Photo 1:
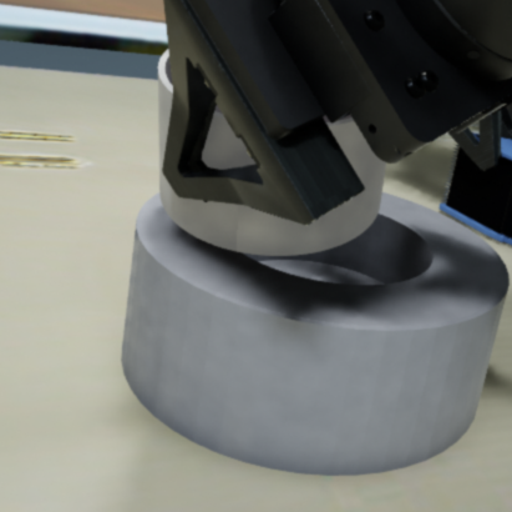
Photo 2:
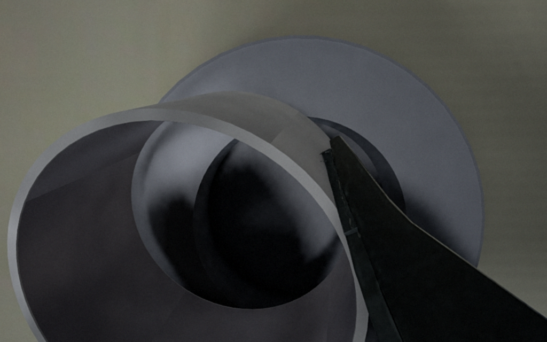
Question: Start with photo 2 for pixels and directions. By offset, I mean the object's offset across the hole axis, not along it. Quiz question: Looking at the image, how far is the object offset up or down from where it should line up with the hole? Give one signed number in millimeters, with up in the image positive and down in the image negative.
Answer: +7.4 mm
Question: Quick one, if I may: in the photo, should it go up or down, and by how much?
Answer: Down, 7.4 mm
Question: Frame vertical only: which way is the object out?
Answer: Toward the top
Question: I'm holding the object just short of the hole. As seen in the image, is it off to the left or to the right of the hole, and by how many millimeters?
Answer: To the left, 22.2 mm
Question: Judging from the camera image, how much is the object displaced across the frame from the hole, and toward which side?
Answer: 22.2 mm toward the left
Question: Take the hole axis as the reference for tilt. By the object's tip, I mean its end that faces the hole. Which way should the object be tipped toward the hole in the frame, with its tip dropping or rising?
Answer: dropping
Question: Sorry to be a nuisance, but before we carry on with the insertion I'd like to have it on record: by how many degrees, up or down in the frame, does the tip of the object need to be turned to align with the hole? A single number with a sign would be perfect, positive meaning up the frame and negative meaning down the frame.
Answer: -11.1°
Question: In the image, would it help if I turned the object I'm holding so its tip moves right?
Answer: No
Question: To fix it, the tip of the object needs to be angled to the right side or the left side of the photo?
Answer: It needs to be angled to the left side.
